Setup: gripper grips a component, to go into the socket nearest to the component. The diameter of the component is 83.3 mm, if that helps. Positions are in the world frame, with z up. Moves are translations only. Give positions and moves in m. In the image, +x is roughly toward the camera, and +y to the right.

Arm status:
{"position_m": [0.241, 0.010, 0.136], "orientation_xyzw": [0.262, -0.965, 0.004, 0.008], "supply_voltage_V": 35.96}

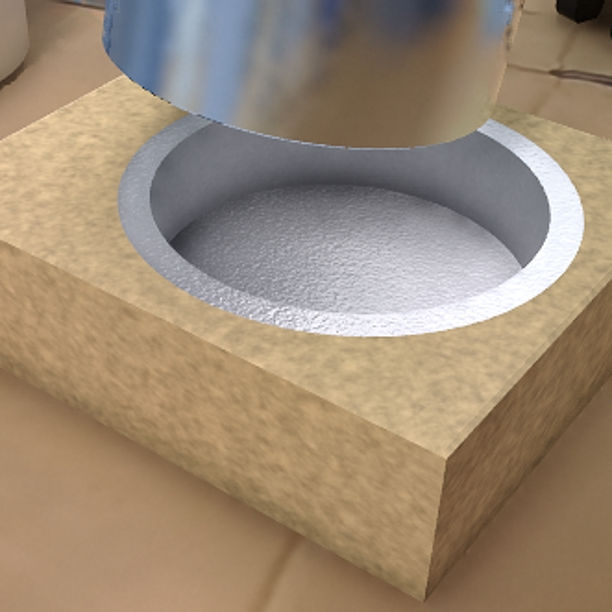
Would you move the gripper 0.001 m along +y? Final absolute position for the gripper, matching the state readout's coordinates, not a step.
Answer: [0.241, 0.011, 0.136]
